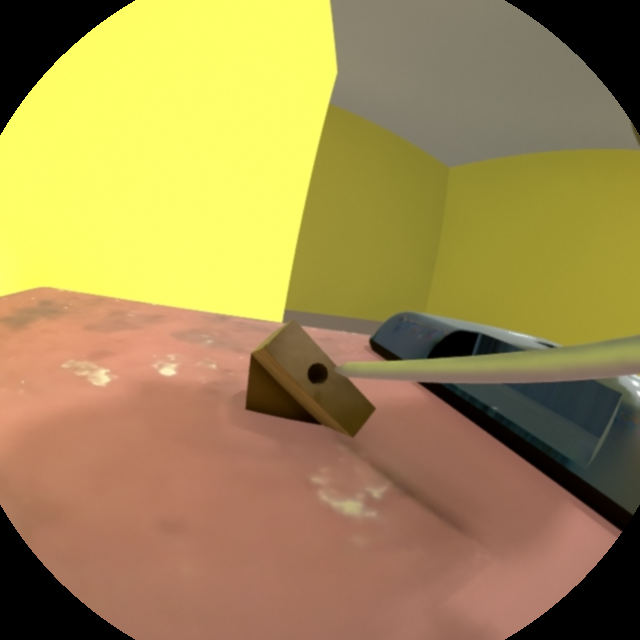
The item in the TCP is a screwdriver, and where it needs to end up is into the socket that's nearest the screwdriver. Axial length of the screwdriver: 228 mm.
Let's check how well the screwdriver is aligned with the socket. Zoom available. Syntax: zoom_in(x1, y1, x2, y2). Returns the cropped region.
zoom_in(280, 320, 400, 440)
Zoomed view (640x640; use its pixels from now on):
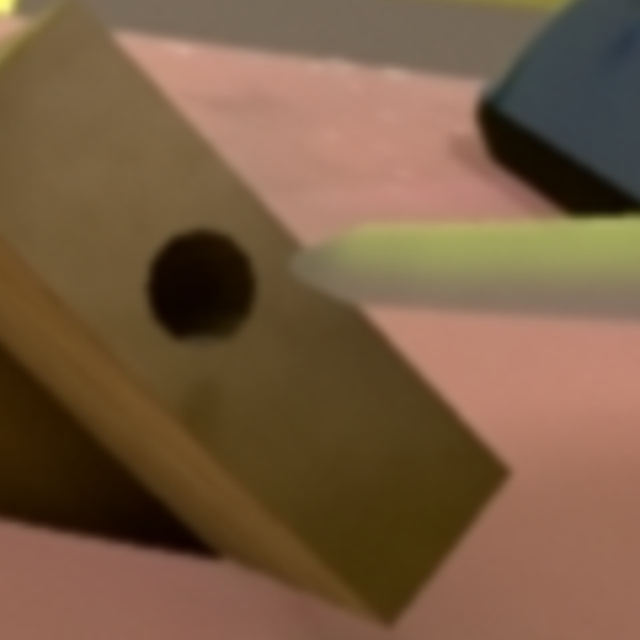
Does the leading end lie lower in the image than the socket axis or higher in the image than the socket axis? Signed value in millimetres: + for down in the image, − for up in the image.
-1.3
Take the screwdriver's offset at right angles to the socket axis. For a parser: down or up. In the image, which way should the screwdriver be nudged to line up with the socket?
down
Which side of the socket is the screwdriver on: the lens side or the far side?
the far side
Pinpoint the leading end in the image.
[301, 264]
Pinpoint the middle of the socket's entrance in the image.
[202, 287]
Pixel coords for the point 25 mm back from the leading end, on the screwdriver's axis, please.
[574, 270]
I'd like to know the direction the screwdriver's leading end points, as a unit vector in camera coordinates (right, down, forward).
[-0.39, 0.16, 0.91]
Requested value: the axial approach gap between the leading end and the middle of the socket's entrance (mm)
8.4 mm
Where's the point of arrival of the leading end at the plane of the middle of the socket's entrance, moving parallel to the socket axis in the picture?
[241, 266]
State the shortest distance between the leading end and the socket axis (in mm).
3.0 mm
